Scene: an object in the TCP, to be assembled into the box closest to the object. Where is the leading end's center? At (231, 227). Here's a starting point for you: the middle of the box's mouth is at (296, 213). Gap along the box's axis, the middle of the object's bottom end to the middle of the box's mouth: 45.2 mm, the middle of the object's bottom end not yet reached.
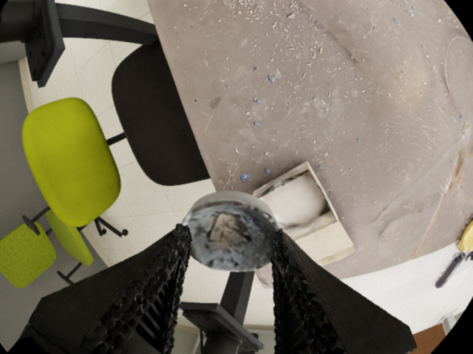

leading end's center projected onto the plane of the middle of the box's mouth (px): (246, 188)
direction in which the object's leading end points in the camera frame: [0.04, -0.44, 0.90]

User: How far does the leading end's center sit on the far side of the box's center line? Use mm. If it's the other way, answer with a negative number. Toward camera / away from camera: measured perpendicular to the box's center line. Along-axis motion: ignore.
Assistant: -16.2

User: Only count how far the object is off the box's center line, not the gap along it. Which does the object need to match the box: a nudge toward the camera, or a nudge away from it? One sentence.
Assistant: It needs a nudge away from the camera.
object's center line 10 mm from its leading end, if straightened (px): (226, 239)
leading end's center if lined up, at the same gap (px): (297, 257)

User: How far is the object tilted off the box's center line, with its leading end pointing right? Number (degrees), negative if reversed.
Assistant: -11

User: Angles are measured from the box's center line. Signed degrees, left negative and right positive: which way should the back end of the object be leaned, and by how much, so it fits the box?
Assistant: -11°
